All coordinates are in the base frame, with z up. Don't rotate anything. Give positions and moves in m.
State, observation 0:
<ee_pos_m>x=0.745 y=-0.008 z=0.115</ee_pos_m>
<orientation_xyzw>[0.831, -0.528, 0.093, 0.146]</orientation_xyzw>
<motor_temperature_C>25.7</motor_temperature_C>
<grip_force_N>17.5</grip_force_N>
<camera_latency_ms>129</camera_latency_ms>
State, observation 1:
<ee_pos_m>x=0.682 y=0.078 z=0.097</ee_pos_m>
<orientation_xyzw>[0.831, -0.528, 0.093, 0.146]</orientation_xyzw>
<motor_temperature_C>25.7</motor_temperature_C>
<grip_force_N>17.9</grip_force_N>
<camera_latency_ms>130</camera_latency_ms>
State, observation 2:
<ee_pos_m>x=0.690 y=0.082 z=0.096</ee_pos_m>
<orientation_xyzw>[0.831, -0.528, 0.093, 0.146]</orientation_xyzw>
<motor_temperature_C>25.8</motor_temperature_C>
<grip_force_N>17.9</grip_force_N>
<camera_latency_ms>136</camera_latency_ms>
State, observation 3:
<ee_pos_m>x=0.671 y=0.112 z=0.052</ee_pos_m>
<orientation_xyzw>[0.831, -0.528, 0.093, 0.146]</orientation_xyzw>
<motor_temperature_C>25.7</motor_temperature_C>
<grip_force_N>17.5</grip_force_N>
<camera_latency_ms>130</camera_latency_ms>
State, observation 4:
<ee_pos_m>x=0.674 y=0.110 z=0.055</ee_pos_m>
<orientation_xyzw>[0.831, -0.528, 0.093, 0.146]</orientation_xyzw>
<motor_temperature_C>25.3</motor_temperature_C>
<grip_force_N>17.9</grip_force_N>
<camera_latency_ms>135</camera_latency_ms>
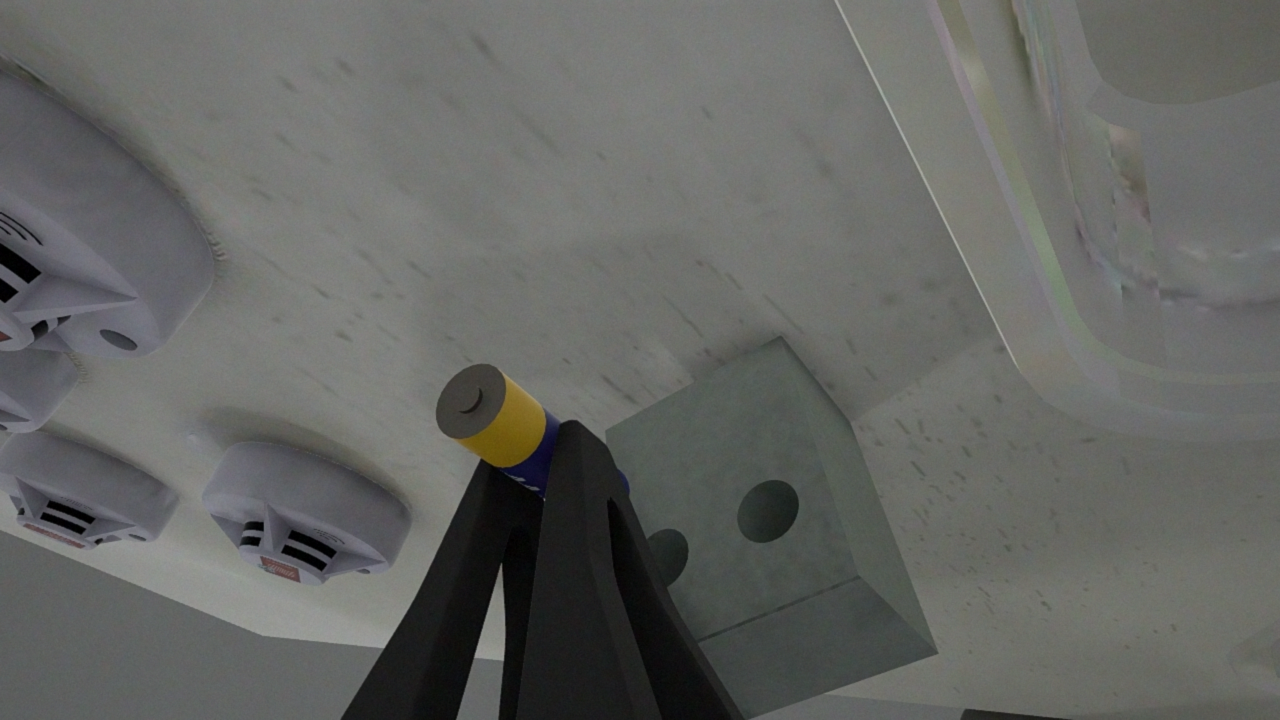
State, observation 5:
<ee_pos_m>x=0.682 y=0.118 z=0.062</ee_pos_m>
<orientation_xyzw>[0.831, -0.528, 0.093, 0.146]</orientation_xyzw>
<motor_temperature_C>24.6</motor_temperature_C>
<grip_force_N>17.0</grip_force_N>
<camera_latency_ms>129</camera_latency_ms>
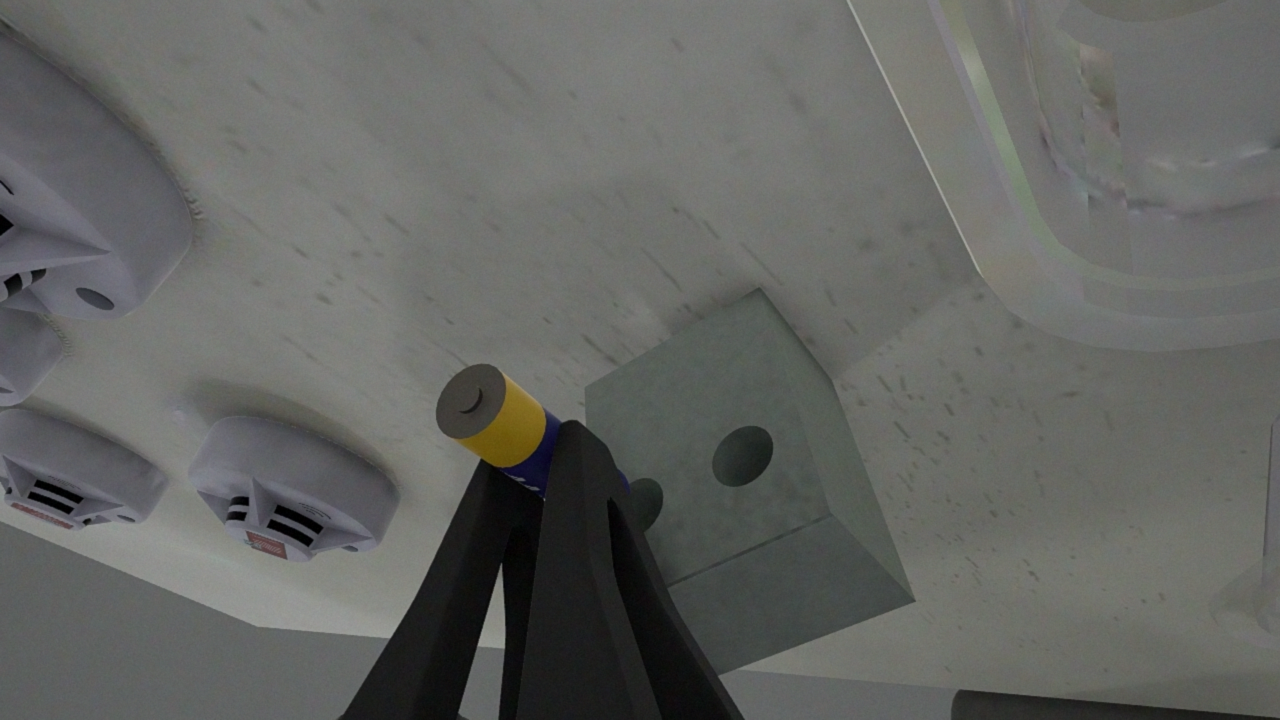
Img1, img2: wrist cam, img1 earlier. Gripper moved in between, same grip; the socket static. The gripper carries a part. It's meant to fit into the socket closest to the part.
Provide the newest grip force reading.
17.0 N

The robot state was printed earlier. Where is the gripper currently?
x=0.682 y=0.118 z=0.062

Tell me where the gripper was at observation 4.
x=0.674 y=0.110 z=0.055
